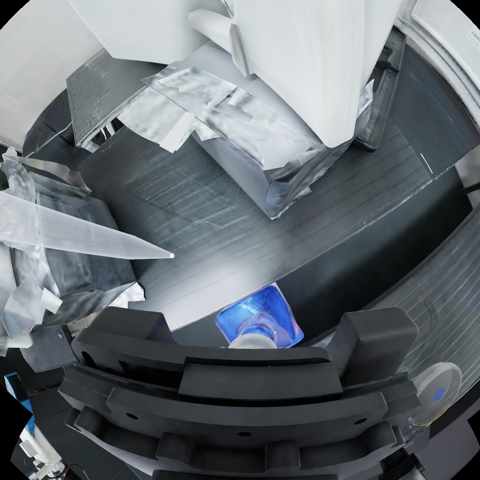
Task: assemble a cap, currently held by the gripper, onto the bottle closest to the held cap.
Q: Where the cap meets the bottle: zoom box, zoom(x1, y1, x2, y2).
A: zoom(210, 310, 310, 410)
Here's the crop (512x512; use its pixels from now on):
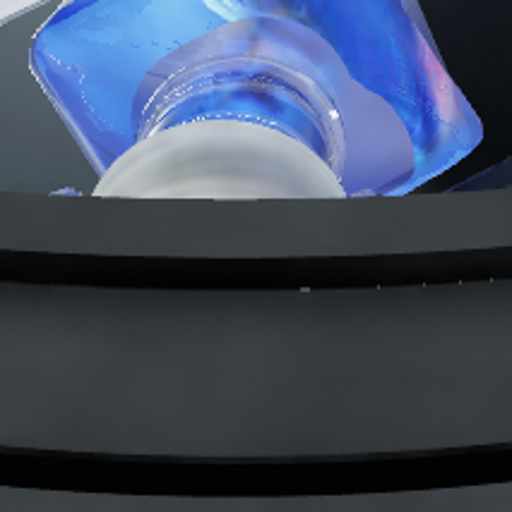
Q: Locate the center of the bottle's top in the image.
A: [225, 202]
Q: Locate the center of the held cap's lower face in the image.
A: [218, 240]
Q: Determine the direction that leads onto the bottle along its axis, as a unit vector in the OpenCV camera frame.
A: [0.12, 0.08, 0.99]
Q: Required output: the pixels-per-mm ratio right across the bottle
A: 6.2
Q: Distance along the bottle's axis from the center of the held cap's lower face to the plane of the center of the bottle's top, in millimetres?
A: 14.3 mm
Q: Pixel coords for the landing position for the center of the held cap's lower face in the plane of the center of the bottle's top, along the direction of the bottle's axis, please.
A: [224, 203]
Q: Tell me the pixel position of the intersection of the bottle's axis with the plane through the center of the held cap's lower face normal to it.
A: [219, 239]
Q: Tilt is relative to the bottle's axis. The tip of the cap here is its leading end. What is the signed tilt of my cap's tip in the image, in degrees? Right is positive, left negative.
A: -3.8°
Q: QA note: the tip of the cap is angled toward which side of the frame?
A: Left
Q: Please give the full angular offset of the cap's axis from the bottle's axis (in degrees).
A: 3.9
